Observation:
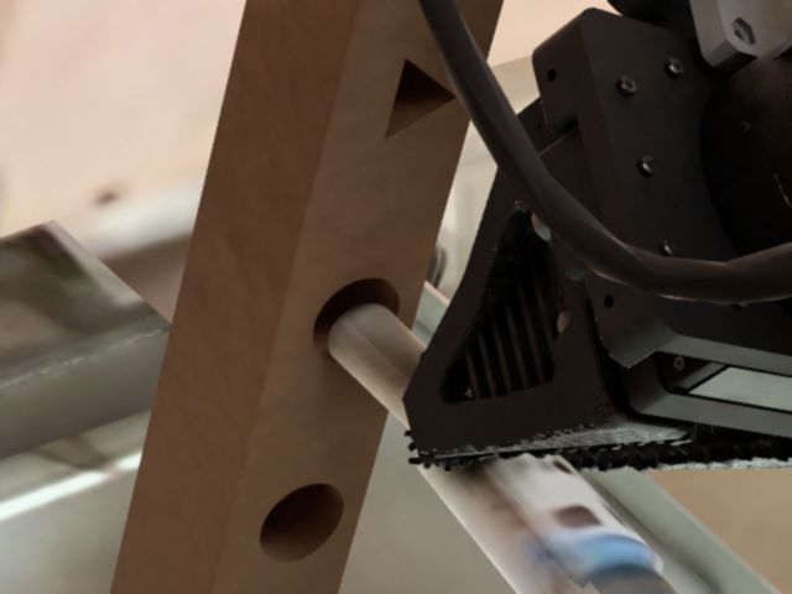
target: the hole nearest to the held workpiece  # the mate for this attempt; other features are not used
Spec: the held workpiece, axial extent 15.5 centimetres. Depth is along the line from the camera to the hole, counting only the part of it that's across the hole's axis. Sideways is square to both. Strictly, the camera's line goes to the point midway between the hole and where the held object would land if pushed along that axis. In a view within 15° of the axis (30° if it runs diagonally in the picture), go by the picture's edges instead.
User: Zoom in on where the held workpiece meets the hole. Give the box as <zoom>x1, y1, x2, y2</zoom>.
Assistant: <zoom>260, 240, 420, 400</zoom>
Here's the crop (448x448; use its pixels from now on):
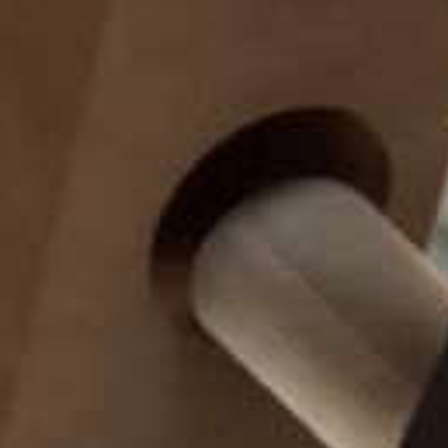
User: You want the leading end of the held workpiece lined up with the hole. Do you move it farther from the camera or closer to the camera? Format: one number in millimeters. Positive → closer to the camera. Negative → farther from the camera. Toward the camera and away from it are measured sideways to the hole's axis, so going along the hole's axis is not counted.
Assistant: 1.0
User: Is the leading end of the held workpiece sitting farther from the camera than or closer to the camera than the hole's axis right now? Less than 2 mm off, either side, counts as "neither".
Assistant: neither
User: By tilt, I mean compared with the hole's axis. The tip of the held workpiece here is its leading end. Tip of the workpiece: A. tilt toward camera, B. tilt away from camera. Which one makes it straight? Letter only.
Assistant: A
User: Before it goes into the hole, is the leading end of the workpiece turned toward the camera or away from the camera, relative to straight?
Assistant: away
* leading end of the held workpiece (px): (283, 260)
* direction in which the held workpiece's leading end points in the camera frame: [-0.45, -0.48, 0.75]
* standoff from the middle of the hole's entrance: 2.8 mm
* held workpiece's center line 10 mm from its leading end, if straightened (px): (352, 323)
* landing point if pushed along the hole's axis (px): (264, 242)
